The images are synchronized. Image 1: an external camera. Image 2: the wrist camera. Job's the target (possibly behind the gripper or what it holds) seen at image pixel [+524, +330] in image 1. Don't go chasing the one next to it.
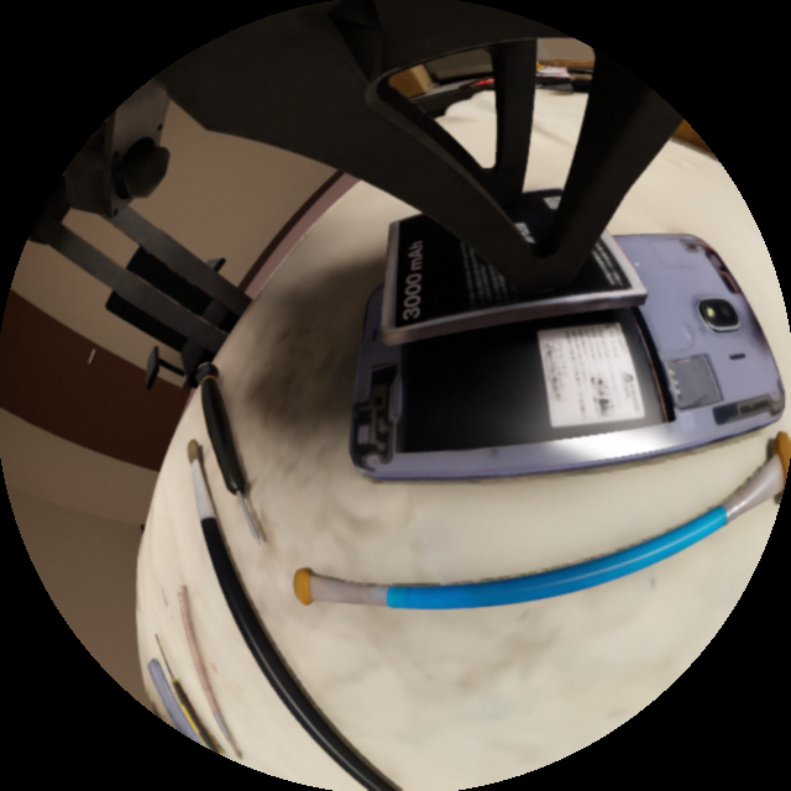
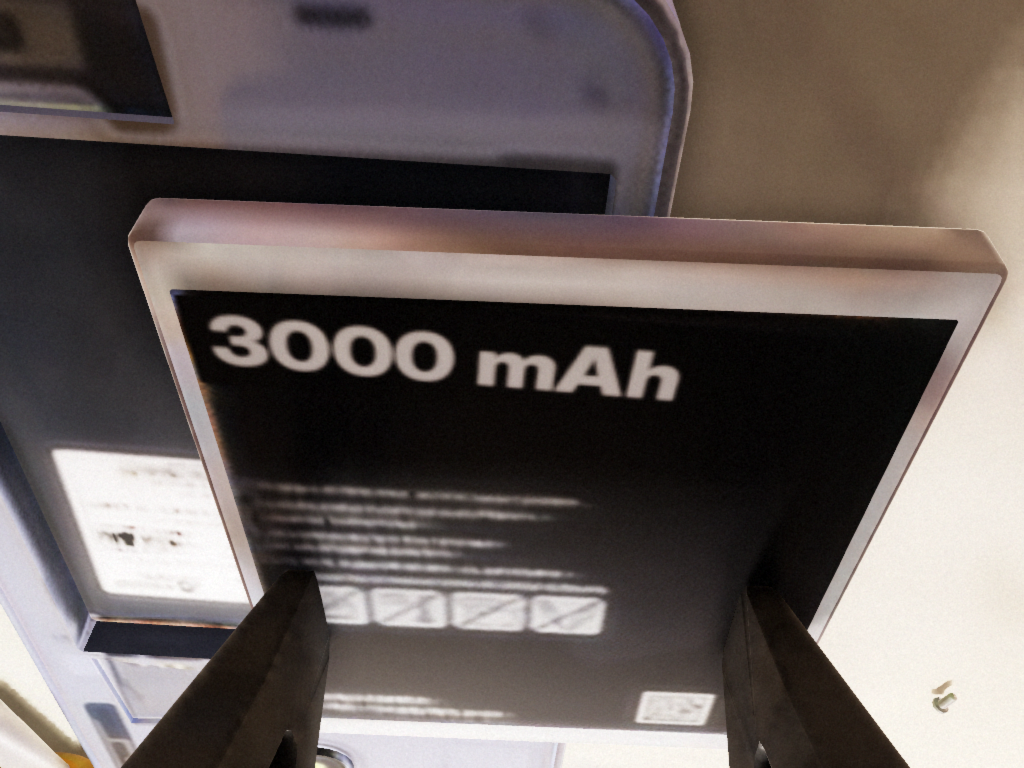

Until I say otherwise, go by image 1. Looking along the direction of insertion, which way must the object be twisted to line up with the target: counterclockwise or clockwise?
clockwise

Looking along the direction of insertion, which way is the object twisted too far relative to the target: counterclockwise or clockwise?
counterclockwise

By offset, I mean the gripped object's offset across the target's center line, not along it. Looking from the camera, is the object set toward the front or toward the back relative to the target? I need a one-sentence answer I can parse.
It is set toward the back.

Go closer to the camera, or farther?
Closer.

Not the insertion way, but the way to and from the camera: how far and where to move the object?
29.3 mm closer to the camera

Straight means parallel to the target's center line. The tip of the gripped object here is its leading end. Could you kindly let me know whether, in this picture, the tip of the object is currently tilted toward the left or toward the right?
The tip is tilted toward the left.

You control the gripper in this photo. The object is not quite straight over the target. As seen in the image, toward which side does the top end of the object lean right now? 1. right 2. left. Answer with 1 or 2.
1

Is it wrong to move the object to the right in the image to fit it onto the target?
No
